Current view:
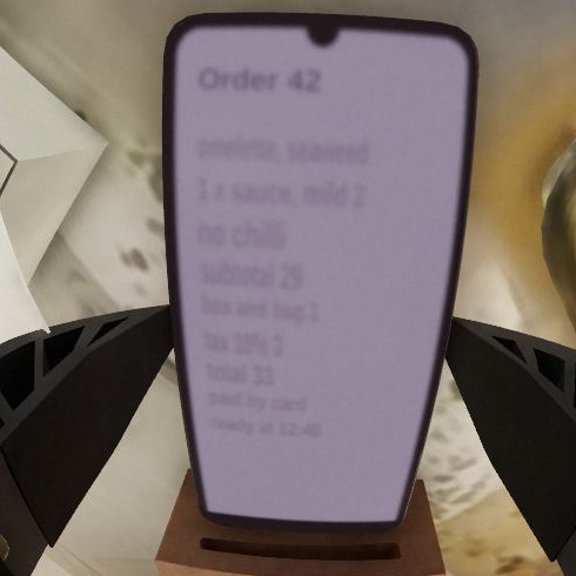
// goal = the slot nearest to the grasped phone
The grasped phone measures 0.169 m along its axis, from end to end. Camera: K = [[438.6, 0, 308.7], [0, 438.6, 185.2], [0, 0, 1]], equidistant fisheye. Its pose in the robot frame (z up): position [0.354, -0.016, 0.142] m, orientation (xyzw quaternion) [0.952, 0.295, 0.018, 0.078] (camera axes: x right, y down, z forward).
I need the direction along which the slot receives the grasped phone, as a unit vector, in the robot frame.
[0.53, -0.85, 0.00]
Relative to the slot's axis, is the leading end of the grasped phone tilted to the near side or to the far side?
Far side
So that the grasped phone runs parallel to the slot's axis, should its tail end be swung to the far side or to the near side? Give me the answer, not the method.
Far side
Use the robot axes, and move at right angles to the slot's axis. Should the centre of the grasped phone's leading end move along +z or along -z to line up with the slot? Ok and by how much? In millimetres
+z, 5 mm
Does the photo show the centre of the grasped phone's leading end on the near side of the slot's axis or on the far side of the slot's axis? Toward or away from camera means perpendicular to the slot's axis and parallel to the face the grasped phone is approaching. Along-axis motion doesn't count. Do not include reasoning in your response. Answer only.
Far side
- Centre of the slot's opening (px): [299, 550]
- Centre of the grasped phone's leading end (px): [300, 528]
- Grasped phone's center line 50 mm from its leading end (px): [304, 440]
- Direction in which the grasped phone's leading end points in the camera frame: [-0.04, 0.98, 0.19]
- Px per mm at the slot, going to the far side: 2.0
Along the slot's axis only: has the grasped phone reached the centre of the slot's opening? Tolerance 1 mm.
No
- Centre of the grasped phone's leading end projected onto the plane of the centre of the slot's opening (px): [299, 541]
